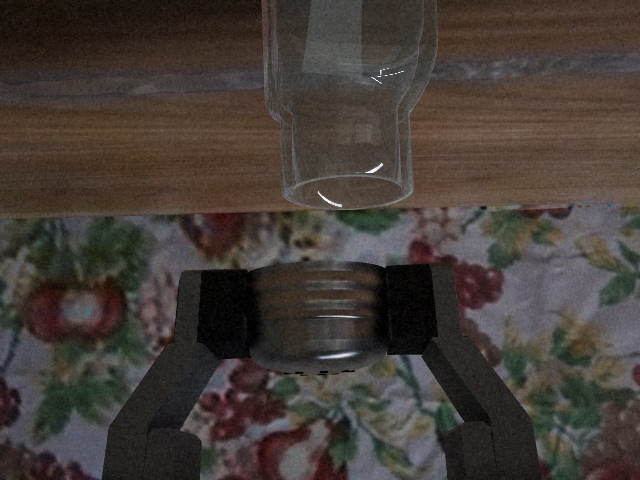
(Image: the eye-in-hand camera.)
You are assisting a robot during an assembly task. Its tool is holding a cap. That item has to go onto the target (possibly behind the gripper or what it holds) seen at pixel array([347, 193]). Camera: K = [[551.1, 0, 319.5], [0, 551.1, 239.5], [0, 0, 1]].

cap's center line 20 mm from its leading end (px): (319, 363)
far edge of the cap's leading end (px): (318, 286)

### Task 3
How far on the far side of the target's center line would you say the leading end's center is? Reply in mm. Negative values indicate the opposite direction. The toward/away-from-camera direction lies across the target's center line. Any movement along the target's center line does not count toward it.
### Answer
+5.1

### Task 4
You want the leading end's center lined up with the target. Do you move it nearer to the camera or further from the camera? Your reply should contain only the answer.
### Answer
nearer
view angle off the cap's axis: 79.9°
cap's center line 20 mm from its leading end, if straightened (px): (317, 363)
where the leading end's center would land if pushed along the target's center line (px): (314, 200)

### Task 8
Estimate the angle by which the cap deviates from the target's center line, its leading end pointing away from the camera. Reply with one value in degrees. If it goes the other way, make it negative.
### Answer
+2.5
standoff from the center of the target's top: 17.9 mm
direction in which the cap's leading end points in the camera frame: [-0.04, -0.97, 0.24]
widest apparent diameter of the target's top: 132 px
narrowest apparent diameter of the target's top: 37 px

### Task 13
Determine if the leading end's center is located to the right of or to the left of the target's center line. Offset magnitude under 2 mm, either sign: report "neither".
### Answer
left

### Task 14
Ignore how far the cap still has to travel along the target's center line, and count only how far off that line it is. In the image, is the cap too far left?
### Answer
Yes
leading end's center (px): (316, 275)
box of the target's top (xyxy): [281, 172, 413, 210]
